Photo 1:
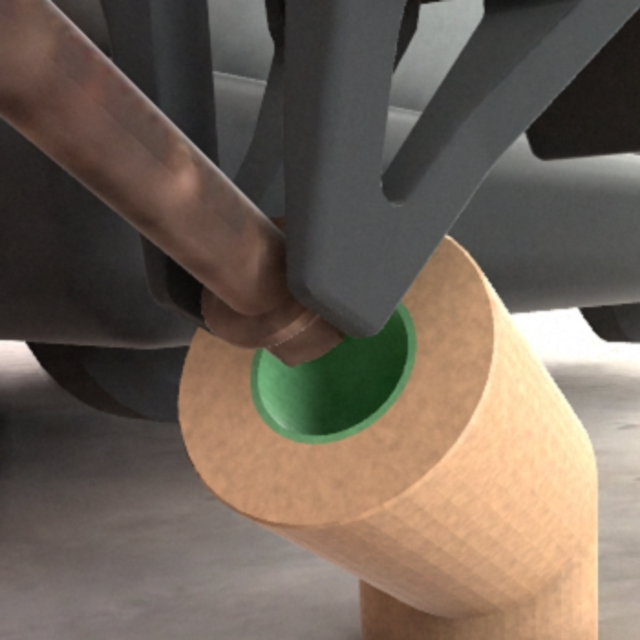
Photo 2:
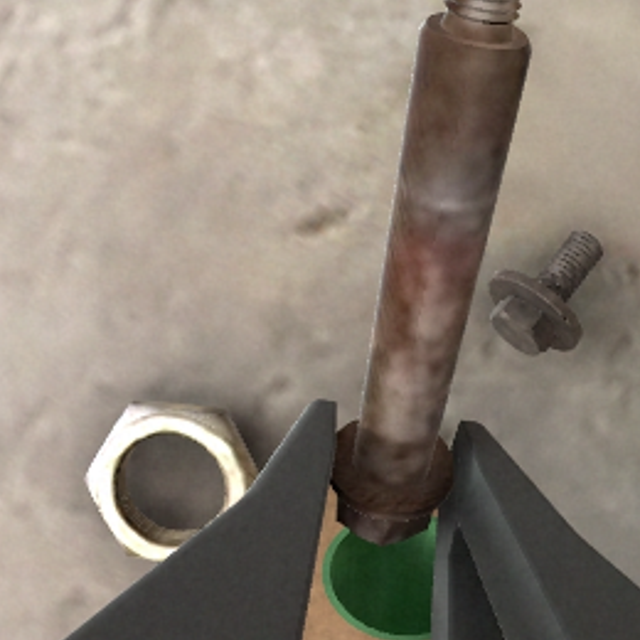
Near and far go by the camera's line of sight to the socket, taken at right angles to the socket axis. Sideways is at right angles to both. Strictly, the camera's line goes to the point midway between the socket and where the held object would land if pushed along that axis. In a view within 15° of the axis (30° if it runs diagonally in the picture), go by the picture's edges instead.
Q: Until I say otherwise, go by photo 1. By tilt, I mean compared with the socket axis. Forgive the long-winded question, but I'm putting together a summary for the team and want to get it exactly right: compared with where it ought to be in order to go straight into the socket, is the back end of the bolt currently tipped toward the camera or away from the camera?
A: Away
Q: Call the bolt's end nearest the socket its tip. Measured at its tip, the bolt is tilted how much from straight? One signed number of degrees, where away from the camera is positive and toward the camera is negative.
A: -4°
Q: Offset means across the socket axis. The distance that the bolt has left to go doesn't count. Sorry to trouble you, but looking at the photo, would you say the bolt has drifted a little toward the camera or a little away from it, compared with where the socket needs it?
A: toward
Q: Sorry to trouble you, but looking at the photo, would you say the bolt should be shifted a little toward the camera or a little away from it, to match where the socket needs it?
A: away
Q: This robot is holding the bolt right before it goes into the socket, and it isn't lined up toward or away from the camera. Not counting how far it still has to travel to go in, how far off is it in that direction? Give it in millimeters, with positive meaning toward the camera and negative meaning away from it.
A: +4 mm
